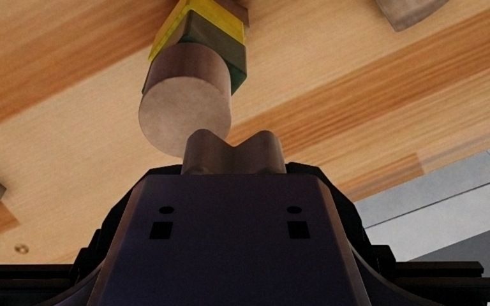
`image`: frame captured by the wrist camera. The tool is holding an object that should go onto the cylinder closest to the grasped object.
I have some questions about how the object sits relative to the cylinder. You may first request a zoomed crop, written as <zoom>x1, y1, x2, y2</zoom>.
<zoom>100, 10, 390, 300</zoom>
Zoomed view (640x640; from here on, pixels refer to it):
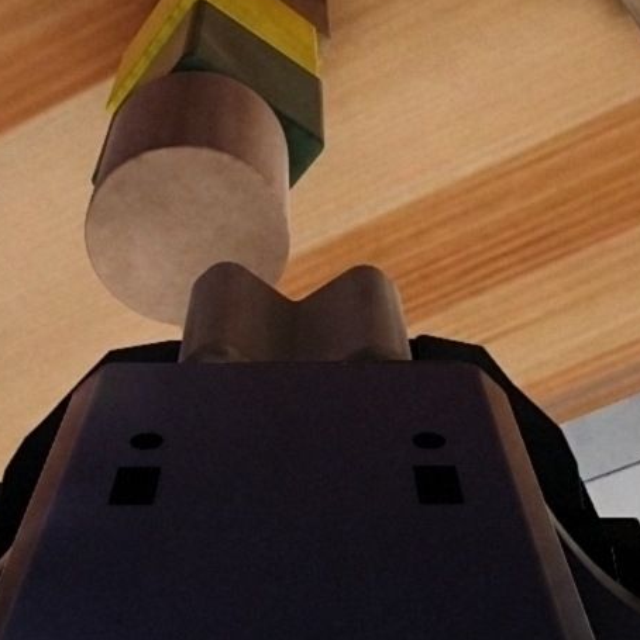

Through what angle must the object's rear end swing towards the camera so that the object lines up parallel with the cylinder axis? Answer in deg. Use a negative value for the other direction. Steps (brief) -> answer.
If it were straight, the object would be seen about 33° from end-on
It's seen about 26° from end-on
Its rear end leans 33 - 26 = 7° closer to the camera, so its leading end points farther from the camera
Answer: -7

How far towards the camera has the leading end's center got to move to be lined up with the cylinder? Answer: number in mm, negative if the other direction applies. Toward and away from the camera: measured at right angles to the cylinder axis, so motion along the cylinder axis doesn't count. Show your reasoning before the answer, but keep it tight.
Leading end at [293, 357], cylinder at [187, 240]
Gap along the axis ≈ 21.8 mm
Pushed straight on, it lands at [294, 273]
Its miss has a component of 23.8 px farther from the camera
Scale that way ≈ 6.31 px/mm
Offset = 23.8 / 6.31 = 3.8 mm
Answer: 3.8
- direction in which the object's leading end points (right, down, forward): [-0.02, -0.41, 0.91]
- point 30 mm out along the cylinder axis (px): [168, 358]
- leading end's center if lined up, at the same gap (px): [174, 322]
